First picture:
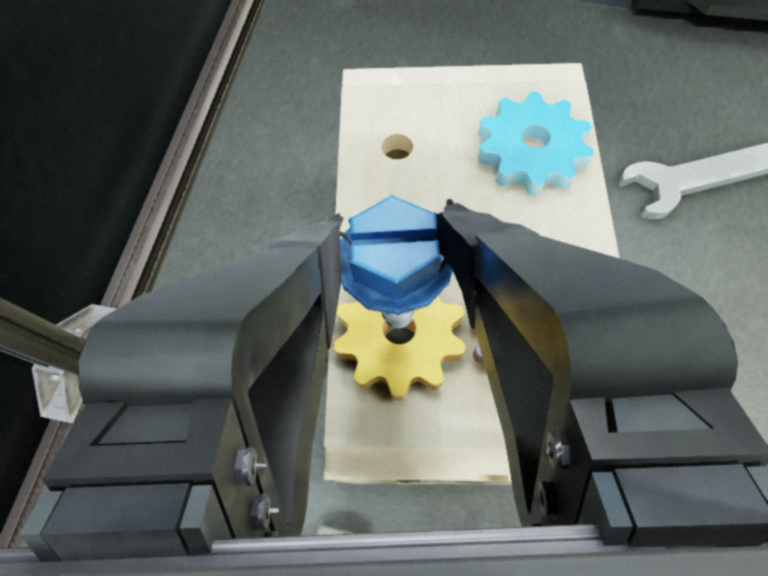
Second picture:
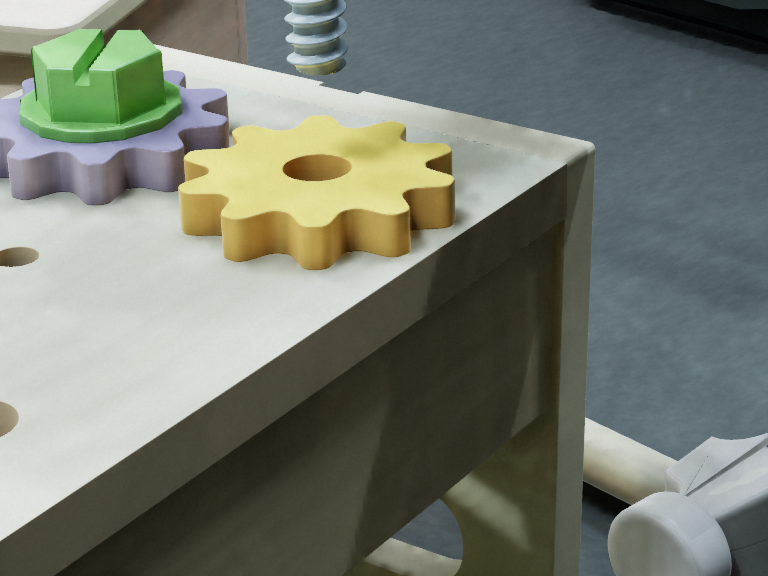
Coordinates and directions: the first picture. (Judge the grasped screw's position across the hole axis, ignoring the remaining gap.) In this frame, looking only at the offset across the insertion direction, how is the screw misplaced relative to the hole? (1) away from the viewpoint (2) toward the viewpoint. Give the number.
2
